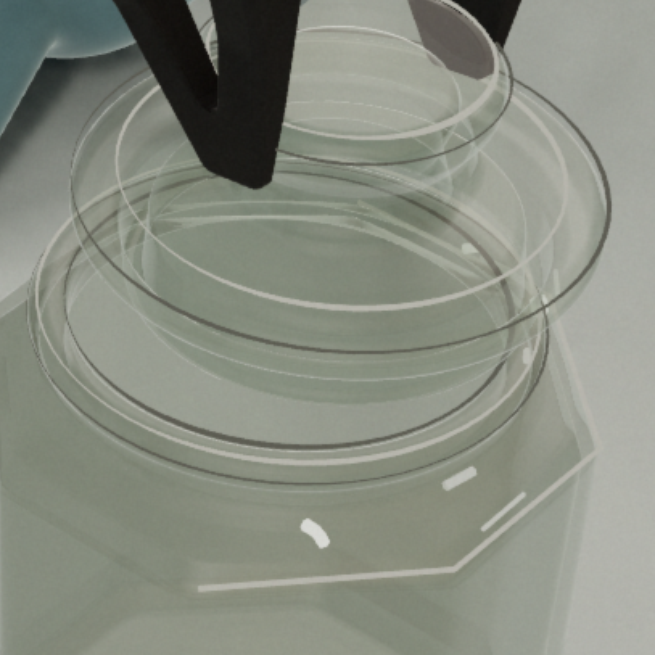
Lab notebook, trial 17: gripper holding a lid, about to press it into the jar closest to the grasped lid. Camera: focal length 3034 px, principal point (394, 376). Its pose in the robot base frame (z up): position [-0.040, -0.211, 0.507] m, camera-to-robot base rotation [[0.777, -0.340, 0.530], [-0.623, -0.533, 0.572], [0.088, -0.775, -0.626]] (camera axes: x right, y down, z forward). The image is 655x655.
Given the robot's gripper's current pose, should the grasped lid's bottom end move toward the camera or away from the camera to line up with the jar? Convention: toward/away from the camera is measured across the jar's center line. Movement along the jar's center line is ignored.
Toward
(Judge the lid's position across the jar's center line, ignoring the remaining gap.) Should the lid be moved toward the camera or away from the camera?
toward the camera
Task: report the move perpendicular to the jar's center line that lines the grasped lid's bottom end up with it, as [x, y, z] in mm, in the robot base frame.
[-8.0, 2.7, 0.0]
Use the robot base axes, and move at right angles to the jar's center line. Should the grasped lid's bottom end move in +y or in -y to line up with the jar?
+y
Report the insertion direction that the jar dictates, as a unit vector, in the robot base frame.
[0.00, 0.00, -1.00]
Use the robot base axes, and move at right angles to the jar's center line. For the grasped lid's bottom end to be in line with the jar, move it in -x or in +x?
-x
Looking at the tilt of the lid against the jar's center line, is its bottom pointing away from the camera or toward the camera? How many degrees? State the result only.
Away, 1°
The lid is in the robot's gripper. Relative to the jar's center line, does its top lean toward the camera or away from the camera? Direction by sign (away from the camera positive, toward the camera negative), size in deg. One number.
-1
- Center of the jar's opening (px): (287, 300)
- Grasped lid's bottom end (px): (332, 274)
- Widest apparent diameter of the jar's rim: 447 px
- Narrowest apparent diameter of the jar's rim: 271 px
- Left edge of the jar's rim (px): (62, 280)
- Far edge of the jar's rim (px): (299, 171)
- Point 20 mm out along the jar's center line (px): (294, 212)
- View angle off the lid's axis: 52°
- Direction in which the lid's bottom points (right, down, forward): [-0.09, 0.76, 0.64]
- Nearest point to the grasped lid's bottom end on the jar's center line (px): (288, 280)
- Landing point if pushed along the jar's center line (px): (330, 294)
